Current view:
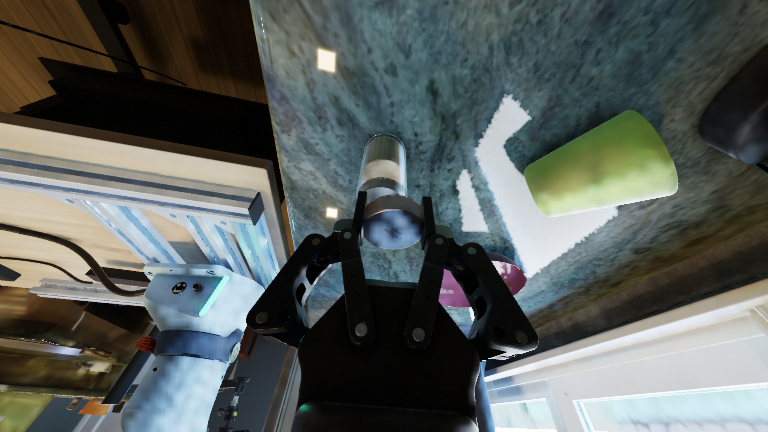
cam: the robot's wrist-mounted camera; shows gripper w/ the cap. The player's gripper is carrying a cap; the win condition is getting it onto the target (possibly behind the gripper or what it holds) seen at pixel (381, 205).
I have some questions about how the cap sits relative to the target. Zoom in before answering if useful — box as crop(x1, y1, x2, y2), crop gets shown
crop(340, 150, 460, 270)
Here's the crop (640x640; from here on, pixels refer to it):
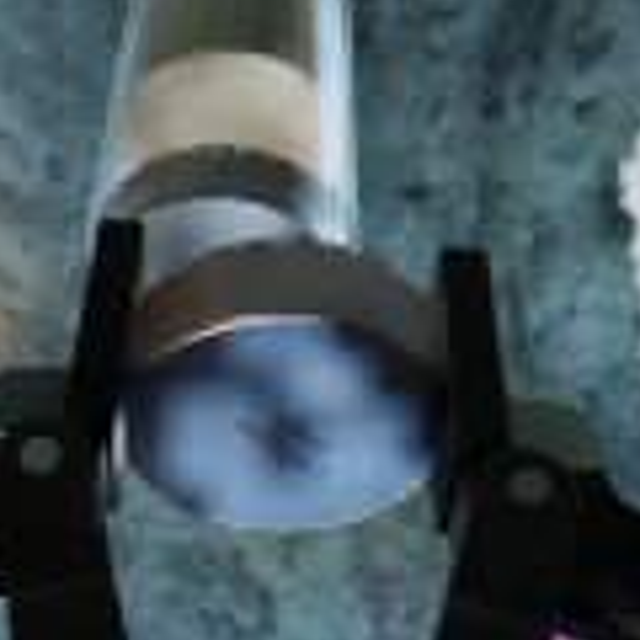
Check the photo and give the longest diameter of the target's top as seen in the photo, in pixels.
259 px
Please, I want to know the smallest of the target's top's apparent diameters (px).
184 px
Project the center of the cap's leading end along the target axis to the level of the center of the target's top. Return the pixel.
[284, 266]
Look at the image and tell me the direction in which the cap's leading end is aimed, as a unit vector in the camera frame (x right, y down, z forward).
[0.04, -0.72, 0.69]
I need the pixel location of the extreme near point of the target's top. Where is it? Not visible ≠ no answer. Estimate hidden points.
[222, 192]
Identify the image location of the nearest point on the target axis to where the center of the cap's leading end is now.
[212, 383]
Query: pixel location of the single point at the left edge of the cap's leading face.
[120, 348]
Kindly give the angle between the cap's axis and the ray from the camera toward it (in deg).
46.4°
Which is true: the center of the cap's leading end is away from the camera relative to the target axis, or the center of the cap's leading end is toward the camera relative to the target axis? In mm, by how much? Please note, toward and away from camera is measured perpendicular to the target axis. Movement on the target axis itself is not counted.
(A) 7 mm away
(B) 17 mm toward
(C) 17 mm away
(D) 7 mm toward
D
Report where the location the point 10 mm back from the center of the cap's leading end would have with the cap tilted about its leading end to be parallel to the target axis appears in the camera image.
[280, 410]
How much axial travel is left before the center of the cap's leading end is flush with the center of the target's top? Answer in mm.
19 mm
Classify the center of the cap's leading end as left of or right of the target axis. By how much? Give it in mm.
Right, 10 mm
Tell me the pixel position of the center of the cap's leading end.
[282, 356]
